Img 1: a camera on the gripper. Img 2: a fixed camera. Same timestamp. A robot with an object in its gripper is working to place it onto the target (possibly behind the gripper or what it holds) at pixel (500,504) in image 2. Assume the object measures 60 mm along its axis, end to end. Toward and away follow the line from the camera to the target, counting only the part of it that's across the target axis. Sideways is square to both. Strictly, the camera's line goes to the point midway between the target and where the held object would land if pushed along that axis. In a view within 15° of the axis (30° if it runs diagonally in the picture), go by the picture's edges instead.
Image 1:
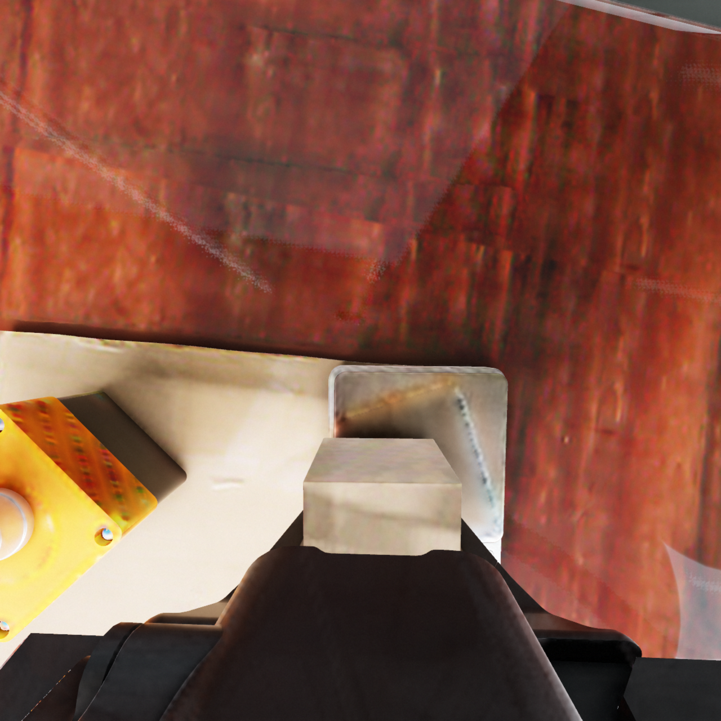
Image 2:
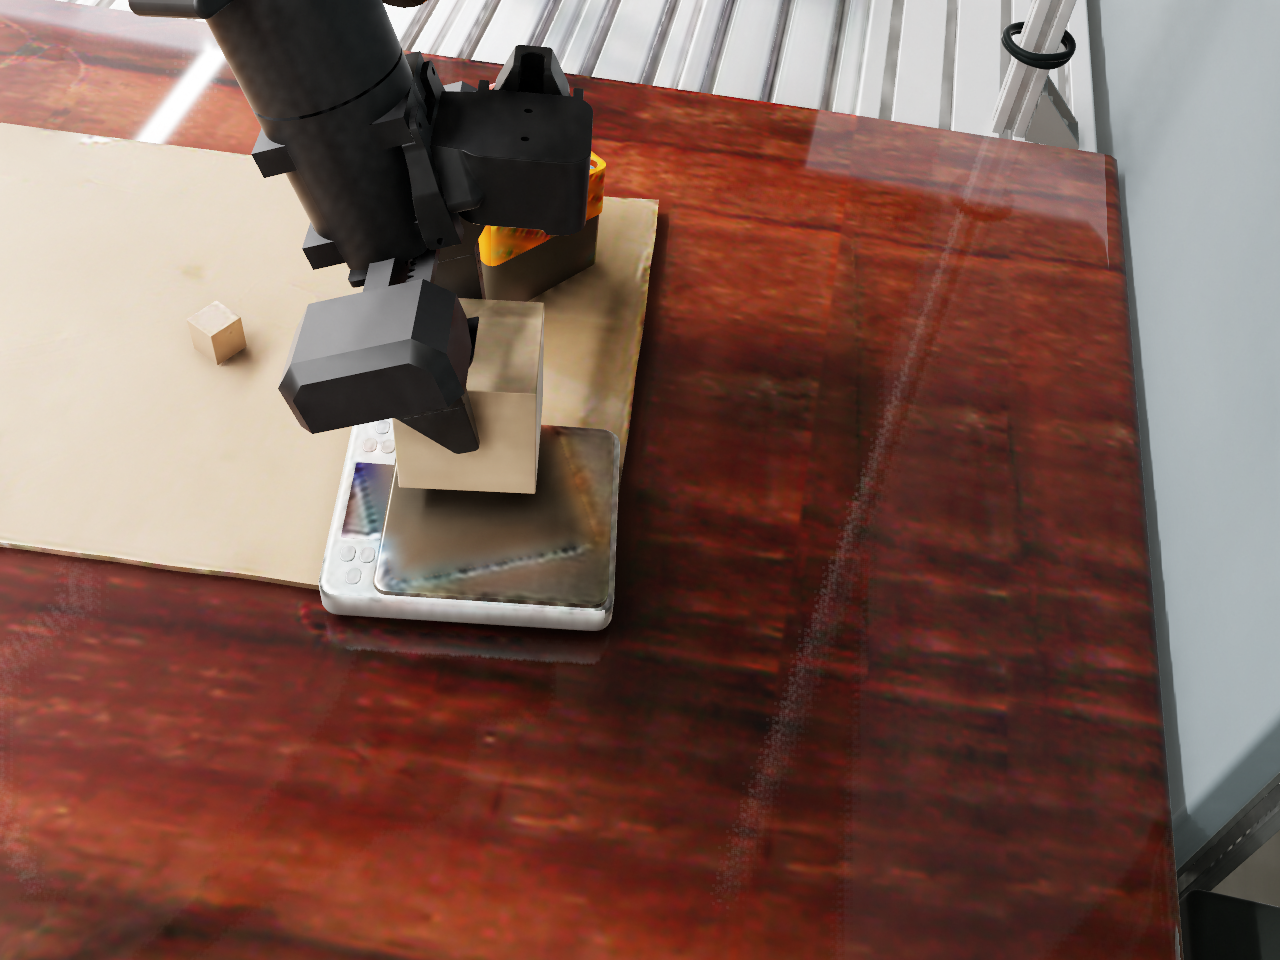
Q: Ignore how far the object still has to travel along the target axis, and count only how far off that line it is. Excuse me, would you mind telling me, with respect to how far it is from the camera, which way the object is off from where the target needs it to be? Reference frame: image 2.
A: Too far from the camera

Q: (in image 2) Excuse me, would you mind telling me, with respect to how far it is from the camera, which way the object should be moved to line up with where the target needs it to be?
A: Nearer the camera

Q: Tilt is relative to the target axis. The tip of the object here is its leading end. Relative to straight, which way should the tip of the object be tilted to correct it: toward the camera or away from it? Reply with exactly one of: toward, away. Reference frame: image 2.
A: away

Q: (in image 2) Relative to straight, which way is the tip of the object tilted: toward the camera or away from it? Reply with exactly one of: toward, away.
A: toward

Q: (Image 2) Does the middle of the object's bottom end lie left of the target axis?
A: Yes

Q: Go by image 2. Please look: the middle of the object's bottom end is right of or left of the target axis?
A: Left
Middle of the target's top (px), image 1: [420, 459]
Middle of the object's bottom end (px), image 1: [377, 491]
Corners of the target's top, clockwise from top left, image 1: [333, 371], [509, 373], [504, 544], [331, 546]
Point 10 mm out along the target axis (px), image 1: [424, 465]
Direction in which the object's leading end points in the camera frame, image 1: [0.03, -0.06, 1.00]
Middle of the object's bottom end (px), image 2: [473, 443]
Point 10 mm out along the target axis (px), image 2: [500, 490]
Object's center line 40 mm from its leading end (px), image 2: [470, 377]
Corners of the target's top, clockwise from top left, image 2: [402, 412], [615, 428], [608, 605], [369, 589]
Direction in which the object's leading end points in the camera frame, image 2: [-0.07, 0.69, 0.72]
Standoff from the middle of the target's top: 10.5 mm
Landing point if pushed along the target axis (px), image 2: [473, 458]
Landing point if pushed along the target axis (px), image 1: [376, 484]

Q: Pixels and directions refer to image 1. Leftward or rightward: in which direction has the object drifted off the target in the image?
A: Leftward

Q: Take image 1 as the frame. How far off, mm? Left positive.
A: 29.2 mm

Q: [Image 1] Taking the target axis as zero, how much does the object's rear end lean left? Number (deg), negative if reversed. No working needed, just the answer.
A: 4
